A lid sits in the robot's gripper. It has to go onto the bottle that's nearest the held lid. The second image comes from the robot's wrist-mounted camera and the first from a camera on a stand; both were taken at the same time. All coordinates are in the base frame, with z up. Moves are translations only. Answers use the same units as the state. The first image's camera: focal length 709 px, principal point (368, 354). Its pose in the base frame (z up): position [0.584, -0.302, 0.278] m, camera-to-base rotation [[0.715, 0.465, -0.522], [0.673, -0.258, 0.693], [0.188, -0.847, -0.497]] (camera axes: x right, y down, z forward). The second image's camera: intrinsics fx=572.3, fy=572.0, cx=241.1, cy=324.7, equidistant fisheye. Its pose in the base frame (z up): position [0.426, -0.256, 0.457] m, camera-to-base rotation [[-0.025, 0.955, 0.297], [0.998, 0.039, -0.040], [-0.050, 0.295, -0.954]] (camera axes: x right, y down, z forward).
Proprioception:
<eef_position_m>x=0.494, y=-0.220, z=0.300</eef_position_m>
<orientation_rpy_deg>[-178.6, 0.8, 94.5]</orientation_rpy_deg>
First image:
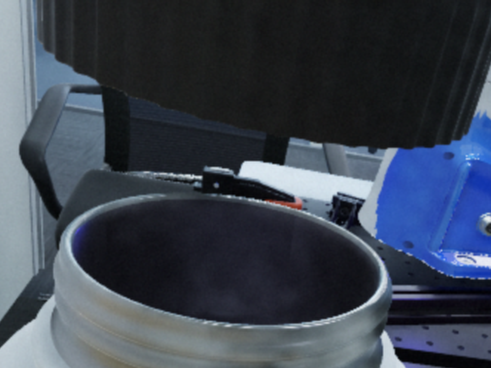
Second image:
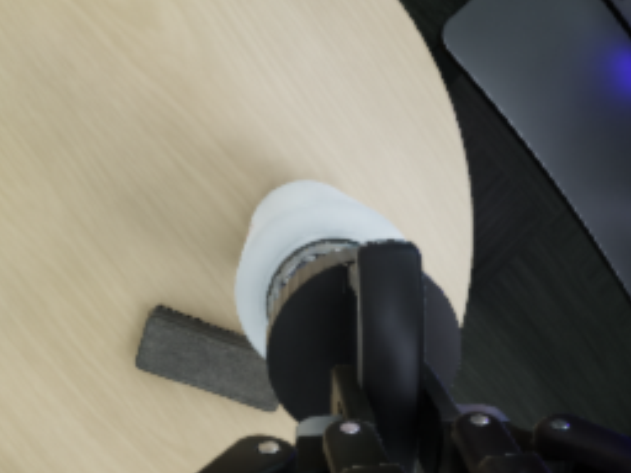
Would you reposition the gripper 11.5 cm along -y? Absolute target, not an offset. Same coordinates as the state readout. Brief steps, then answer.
Now at x=0.494, y=-0.220, z=0.300
Move by x=0.000, y=-0.115, z=0.000
x: 0.494 + 0.000 = 0.494
y: -0.220 - 0.115 = -0.335
z: 0.300 + 0.000 = 0.300
Answer: x=0.494, y=-0.335, z=0.300
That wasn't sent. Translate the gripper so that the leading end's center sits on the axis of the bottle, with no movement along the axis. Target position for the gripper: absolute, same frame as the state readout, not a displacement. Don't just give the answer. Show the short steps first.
Now at x=0.494, y=-0.220, z=0.300
Move by x=0.001, y=-0.004, z=0.000
x: 0.494 + 0.001 = 0.495
y: -0.220 - 0.004 = -0.224
z: 0.300 + 0.000 = 0.300
Answer: x=0.495, y=-0.224, z=0.300
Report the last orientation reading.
[-178.6, 0.8, 94.5]
